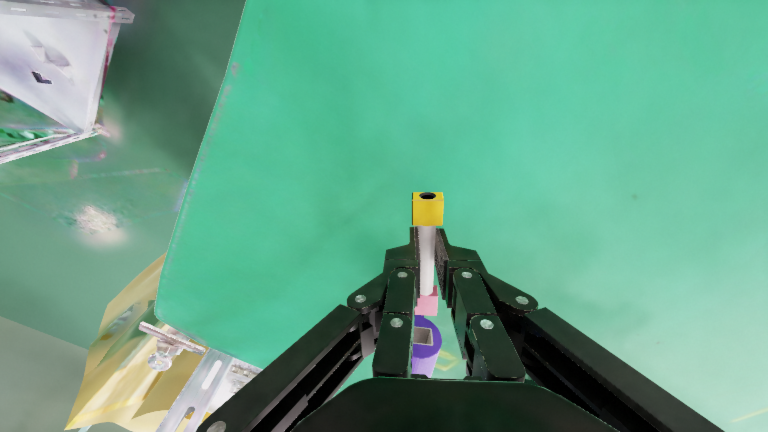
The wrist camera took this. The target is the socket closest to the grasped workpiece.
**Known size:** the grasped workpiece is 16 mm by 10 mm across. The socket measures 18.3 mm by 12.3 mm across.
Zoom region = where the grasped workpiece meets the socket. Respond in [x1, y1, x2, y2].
[350, 210, 510, 370]
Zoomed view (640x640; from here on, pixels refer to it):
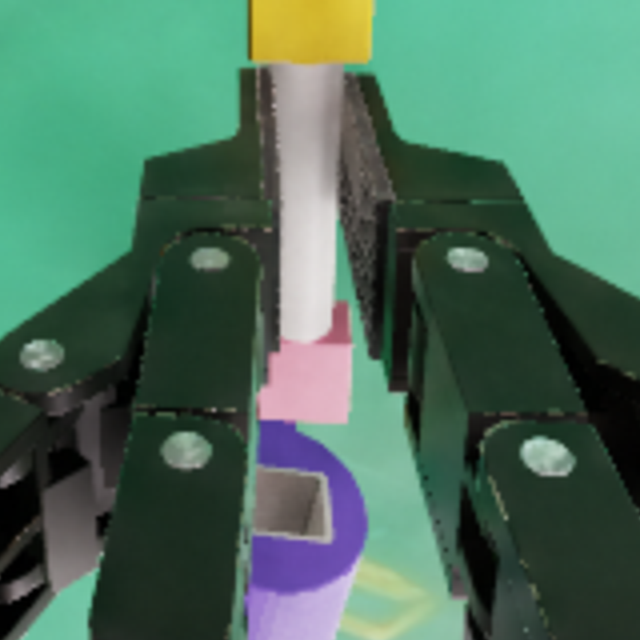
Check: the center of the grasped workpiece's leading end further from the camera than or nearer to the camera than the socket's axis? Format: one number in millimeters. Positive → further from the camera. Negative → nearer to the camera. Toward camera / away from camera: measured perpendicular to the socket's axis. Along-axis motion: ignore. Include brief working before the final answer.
Leading end at (297, 399), socket at (271, 500)
Gap along the axis ≈ 23.3 mm
Pushed straight in, it lands at (274, 489)
Its miss has a component of 11.0 px further from the camera
Scale that way ≈ 4.78 px/mm
Offset = 11.0 / 4.78 = 2.3 mm
Answer: 2.3
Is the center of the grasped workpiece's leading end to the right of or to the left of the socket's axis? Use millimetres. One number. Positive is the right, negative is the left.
0.0
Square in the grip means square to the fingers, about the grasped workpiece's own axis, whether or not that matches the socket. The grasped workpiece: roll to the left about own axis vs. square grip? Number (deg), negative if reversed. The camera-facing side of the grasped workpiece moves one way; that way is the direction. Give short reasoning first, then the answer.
Across its leading end, its midline runs from (248, 397) to (346, 401)
Square in the fingers, that would run from (248, 398) to (346, 400)
So it's rolled about 2° to the left
Answer: 2
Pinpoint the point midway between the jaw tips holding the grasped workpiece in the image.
(303, 126)
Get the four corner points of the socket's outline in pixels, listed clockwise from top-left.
(219, 464), (320, 476), (326, 538), (219, 525)
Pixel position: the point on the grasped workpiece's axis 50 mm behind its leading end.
(304, 153)
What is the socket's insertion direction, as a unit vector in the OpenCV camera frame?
[-0.10, 0.85, 0.51]
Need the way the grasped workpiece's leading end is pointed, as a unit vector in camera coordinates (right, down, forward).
[0.05, 0.87, 0.49]
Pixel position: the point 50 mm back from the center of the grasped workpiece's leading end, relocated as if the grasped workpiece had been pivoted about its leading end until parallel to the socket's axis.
(358, 160)
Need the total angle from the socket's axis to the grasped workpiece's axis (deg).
9°
